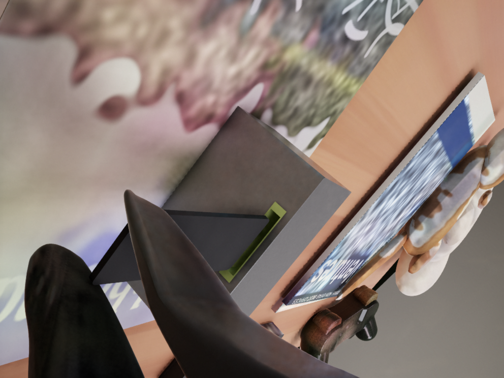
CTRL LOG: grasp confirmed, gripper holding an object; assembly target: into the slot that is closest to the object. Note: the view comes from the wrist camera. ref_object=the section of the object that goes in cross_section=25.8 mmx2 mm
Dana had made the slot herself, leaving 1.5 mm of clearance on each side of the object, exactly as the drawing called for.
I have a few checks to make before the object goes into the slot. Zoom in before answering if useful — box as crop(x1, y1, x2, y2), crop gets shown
crop(110, 98, 390, 378)
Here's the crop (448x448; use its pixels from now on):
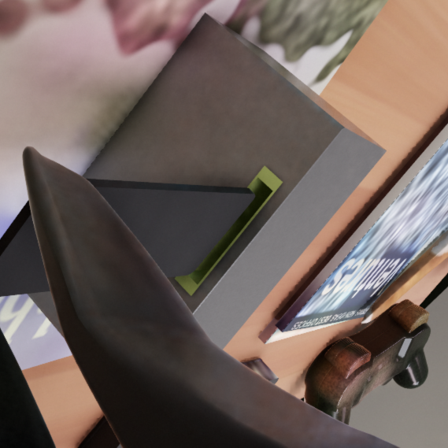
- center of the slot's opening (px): (227, 231)
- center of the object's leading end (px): (222, 231)
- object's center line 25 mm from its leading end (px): (158, 234)
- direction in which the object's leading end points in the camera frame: [0.51, 0.07, 0.86]
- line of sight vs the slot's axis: 25 degrees

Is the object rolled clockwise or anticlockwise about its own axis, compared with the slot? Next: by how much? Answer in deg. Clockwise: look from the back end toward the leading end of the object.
3 degrees clockwise

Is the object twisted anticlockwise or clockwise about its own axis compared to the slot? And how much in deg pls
3 degrees clockwise

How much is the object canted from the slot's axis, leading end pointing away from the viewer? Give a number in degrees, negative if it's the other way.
-6

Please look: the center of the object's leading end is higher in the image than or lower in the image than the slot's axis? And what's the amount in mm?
0 mm

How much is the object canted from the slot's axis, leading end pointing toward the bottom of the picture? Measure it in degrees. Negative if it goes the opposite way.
-4
